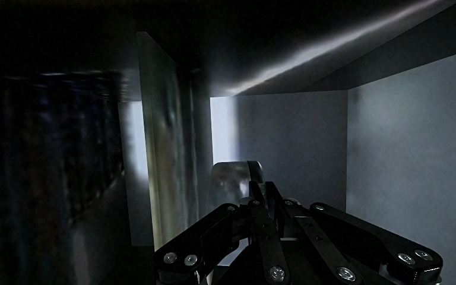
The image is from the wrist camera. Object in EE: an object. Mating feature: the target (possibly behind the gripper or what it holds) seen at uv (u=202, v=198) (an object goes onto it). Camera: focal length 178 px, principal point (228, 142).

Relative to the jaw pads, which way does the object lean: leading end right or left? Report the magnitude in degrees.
Can't tell exactly from this view: probably between 121 degrees left and 62 degrees left. I'd look again from closer, or from another side.
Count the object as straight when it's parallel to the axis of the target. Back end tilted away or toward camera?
away
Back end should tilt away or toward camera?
toward
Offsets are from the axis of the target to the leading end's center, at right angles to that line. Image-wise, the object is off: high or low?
Low
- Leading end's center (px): (211, 209)
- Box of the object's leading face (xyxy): [206, 166, 213, 259]
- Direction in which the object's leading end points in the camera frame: [-1.00, -0.01, -0.02]
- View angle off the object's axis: 86 degrees
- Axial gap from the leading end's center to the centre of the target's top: 11.7 mm
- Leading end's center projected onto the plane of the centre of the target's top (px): (201, 209)
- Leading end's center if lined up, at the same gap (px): (211, 198)
